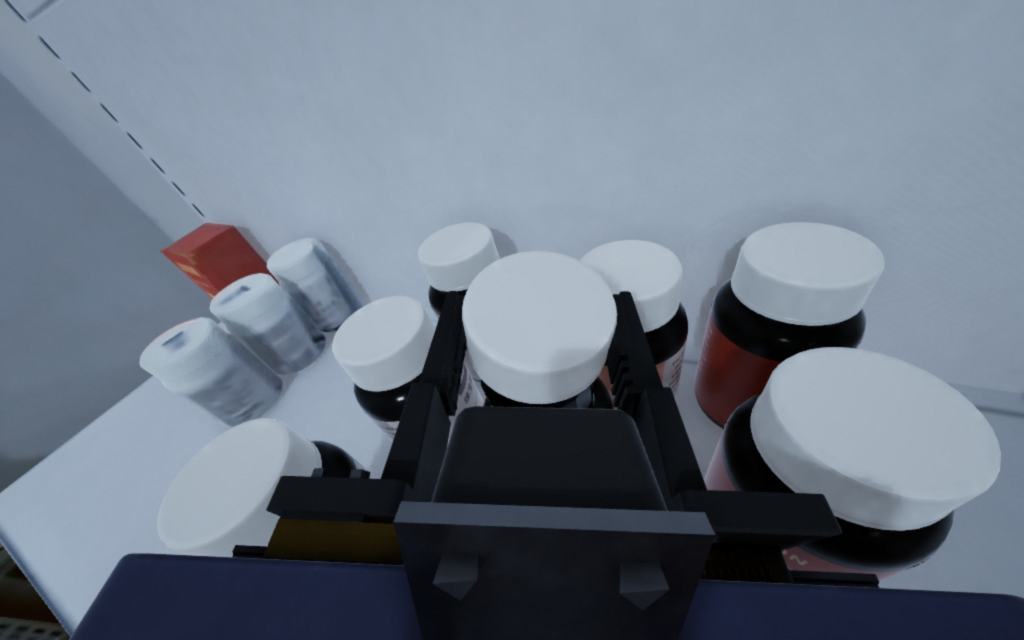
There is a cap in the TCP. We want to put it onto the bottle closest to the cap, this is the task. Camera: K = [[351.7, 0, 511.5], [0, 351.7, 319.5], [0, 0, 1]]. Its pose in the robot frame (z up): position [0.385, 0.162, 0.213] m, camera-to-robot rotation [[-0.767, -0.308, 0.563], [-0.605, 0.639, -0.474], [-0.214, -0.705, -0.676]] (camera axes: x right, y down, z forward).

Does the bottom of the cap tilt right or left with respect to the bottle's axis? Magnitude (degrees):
9 deg left

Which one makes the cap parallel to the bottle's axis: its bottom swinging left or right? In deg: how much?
9 deg right
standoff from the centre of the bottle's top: 17.6 mm
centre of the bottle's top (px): [533, 369]

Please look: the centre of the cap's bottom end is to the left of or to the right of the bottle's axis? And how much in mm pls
4.1 mm right

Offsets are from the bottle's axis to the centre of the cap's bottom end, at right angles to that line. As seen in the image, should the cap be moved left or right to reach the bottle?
Left

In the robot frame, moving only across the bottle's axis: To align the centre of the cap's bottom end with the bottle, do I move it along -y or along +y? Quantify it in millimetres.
2.0 mm +y
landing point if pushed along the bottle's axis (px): [544, 369]

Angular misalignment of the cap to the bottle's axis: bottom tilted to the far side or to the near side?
far side

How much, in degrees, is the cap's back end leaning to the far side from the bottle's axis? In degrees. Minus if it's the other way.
-12
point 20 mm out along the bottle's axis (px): [523, 333]
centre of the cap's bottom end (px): [536, 337]
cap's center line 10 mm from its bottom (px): [537, 321]
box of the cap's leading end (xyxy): [467, 285, 607, 404]

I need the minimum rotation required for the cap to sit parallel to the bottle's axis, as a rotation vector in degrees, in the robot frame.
[2, 15, 0]
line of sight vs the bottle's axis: 39 deg

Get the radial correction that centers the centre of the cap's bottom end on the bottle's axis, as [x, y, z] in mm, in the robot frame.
[3.8, 2.0, 0.0]
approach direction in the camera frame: [0.21, 0.70, 0.68]

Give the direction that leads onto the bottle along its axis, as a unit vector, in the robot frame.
[0.00, 0.00, -1.00]

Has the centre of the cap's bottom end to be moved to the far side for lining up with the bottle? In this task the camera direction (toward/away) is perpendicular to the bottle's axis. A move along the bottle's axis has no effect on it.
yes
